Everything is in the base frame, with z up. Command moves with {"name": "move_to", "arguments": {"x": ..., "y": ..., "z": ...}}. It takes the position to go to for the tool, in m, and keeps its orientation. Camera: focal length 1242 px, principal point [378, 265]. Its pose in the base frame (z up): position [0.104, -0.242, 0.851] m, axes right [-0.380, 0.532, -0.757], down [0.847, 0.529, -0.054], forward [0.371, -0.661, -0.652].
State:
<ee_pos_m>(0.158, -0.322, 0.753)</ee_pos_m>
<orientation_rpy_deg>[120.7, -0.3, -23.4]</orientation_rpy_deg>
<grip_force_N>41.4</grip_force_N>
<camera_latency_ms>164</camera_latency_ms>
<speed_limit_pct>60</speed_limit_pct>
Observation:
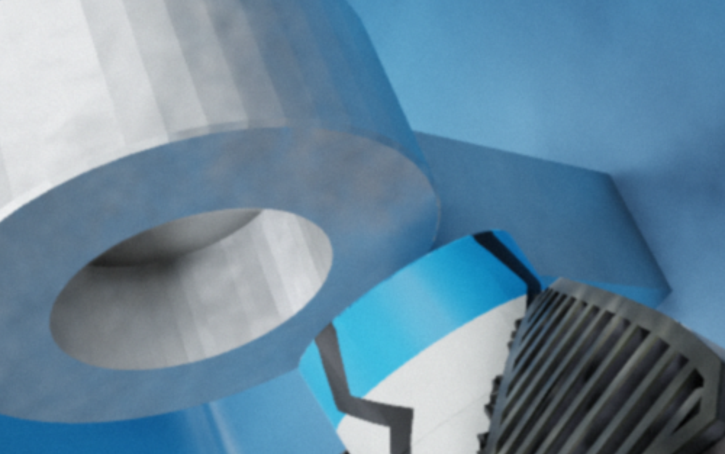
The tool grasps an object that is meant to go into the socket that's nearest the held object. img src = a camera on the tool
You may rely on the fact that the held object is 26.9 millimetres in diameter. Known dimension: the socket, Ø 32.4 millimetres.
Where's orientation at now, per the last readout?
[120.7, -0.3, -23.4]

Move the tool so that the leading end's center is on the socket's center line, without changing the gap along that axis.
{"name": "move_to", "arguments": {"x": 0.173, "y": -0.328, "z": 0.767}}
